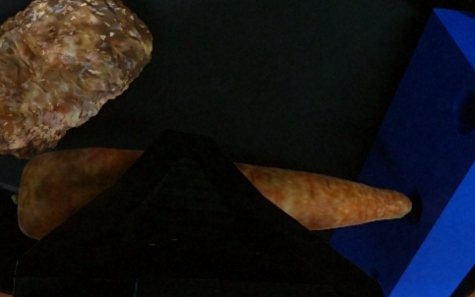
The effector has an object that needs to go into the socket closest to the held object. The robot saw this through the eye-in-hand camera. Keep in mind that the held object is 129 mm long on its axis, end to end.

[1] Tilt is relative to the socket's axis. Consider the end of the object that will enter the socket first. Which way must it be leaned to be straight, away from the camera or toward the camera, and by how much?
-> Toward the camera, 5.8°
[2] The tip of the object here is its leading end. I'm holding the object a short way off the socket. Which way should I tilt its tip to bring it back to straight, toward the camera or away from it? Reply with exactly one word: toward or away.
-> toward
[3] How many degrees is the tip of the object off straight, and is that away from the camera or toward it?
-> 5.8°, away from the camera
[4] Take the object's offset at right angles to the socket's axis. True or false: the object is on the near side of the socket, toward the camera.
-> True
